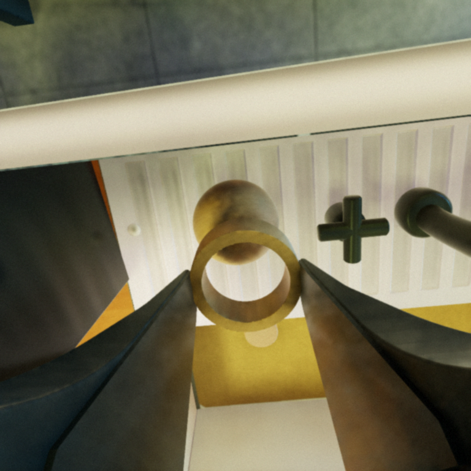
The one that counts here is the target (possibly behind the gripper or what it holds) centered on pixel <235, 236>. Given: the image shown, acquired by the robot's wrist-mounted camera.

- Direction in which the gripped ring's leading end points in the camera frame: [0.01, -0.33, 0.94]
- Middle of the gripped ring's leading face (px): [245, 266]
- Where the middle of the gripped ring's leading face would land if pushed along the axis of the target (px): [244, 256]
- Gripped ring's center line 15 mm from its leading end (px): [245, 283]
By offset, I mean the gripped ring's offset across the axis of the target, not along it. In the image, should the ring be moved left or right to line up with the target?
Left
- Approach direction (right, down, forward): [0.01, -0.33, 0.94]
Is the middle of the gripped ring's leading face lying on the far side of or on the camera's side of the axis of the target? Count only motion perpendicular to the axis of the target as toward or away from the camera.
Far side
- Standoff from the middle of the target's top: 9.8 mm
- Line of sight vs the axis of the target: 19.7 degrees
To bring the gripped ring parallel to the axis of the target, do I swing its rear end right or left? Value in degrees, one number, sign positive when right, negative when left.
-0.2
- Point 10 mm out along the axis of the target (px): [234, 245]
